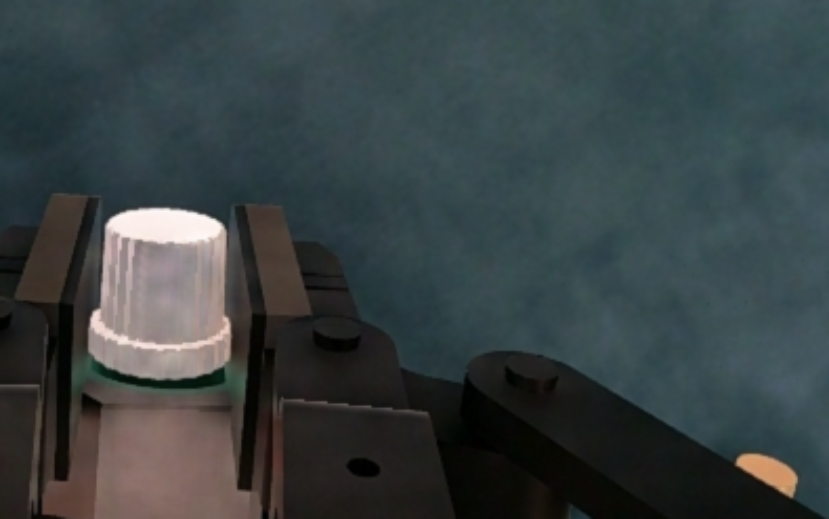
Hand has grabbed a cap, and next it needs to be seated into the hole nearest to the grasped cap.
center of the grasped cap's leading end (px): (159, 350)
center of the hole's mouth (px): (162, 365)
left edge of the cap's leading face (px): (86, 346)
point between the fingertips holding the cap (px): (162, 285)
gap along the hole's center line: 3.6 mm
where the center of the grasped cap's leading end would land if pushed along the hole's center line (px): (157, 376)
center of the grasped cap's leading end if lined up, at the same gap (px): (164, 340)
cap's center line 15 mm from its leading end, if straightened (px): (166, 238)

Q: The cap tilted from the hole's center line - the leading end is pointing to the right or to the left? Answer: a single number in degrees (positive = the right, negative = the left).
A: 1

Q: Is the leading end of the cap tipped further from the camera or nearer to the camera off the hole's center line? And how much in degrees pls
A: further, 8 degrees

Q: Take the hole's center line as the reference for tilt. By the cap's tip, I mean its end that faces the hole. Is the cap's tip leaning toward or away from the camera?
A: It's leaning away from the camera.

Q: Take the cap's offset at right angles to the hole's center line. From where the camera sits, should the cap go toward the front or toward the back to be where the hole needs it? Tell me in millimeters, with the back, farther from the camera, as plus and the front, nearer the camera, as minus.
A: +5.4 mm

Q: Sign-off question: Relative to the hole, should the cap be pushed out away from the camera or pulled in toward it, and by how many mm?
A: Out away from the camera, 5.4 mm
